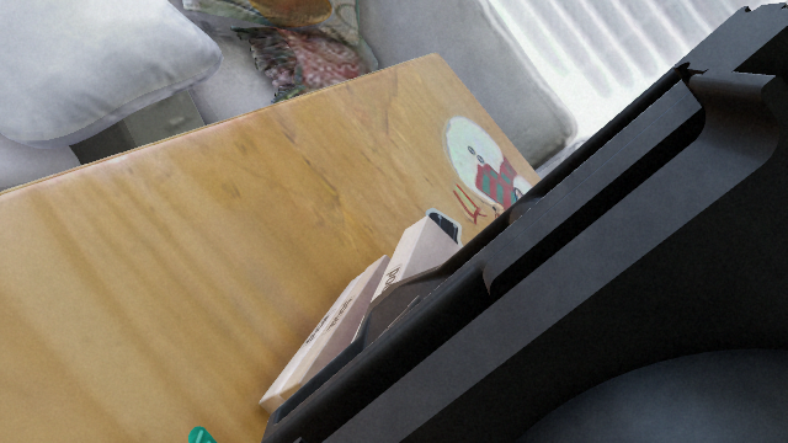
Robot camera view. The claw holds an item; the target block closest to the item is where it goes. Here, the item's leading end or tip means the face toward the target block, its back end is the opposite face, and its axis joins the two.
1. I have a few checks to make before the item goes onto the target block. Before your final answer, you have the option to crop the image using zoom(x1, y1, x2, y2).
zoom(210, 113, 540, 443)
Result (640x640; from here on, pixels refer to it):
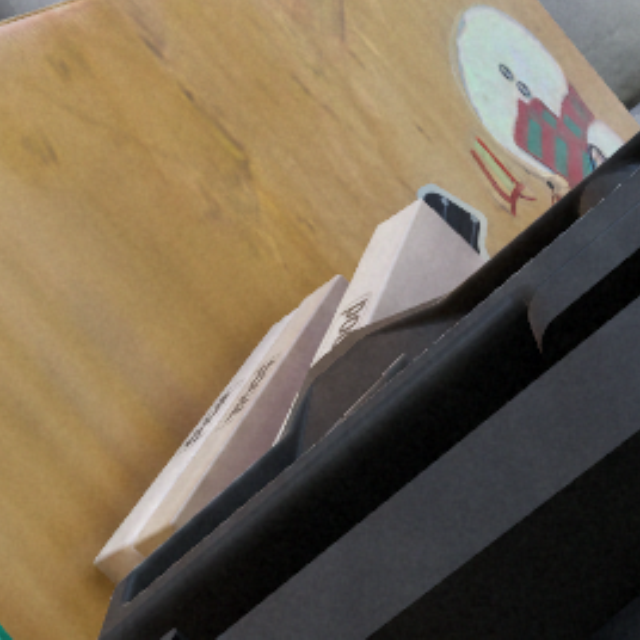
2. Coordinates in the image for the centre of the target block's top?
(311, 419)
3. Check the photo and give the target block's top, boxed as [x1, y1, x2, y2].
[166, 269, 415, 621]
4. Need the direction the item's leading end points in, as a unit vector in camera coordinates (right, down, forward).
[-0.64, 0.44, 0.63]
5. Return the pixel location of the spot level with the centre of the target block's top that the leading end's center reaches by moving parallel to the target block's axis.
(312, 421)
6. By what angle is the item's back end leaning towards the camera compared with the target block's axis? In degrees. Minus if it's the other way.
1
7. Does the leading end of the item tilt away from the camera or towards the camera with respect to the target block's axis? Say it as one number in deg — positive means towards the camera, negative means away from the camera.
-1
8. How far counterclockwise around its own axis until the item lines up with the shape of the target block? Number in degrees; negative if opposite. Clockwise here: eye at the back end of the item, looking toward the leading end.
-7
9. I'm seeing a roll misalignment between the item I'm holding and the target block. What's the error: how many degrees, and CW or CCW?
7° CCW
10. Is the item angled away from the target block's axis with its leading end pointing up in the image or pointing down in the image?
Up
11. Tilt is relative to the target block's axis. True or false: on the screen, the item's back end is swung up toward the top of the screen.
False
